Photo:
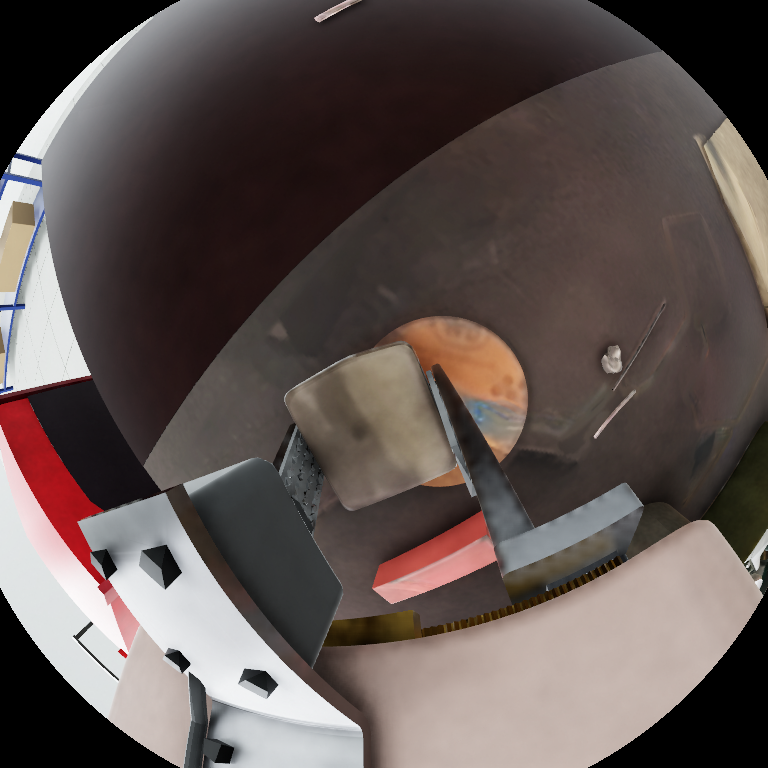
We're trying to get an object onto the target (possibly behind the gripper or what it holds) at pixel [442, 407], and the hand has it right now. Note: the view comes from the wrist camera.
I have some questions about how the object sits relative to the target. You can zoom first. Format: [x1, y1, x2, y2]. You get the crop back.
[110, 190, 540, 620]
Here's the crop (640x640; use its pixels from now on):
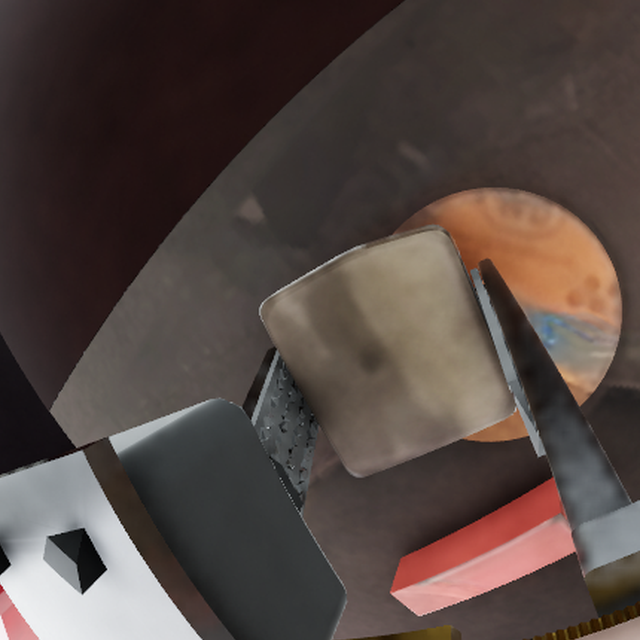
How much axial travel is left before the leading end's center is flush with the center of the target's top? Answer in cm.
2.09 cm
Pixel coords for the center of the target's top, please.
(494,323)
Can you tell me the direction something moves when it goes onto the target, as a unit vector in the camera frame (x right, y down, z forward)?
[0.11, -0.18, 0.98]
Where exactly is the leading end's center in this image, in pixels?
(392,347)
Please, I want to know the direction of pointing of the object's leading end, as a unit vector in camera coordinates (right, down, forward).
[0.11, -0.18, 0.98]
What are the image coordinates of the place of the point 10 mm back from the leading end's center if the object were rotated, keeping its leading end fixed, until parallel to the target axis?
(387,357)
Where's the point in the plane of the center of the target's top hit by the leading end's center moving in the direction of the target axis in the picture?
(401,328)
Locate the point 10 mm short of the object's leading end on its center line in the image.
(387,358)
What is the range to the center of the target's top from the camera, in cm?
15.3 cm
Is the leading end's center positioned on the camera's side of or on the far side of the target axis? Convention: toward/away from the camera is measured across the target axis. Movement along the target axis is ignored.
Far side
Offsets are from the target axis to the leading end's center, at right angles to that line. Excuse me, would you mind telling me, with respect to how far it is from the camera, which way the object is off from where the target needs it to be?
Too far from the camera
